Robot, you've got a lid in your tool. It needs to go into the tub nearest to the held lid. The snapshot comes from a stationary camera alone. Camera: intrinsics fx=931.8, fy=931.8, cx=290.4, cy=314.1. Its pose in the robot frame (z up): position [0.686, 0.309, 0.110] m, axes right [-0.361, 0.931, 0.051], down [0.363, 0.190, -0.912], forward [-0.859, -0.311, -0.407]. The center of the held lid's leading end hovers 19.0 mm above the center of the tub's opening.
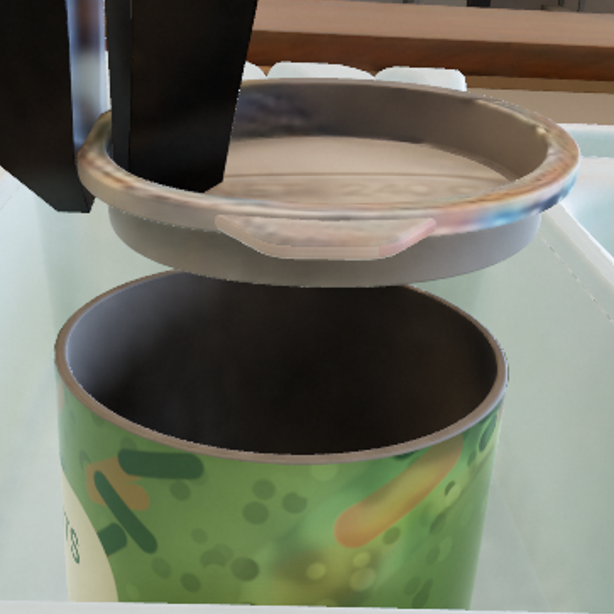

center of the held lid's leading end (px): (323, 204)
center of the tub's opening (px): (282, 339)
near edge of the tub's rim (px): (271, 454)
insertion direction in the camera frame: [-0.05, 0.91, 0.41]
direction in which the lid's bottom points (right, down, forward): [-0.01, 0.89, 0.45]
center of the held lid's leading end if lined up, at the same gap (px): (289, 209)
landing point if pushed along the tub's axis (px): (315, 331)
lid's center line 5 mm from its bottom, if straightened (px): (326, 168)
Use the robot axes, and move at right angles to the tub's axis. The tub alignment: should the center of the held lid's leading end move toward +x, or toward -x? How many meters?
+x, 0.005 m
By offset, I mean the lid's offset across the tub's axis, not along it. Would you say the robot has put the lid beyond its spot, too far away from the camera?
Yes
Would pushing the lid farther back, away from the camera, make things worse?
Yes
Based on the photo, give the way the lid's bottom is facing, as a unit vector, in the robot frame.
[-0.06, 0.02, -1.00]
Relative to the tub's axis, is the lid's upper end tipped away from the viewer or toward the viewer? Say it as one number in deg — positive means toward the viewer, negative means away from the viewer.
3
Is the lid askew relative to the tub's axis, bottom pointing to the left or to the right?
right
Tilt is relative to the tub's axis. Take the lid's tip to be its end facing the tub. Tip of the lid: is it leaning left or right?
Right.
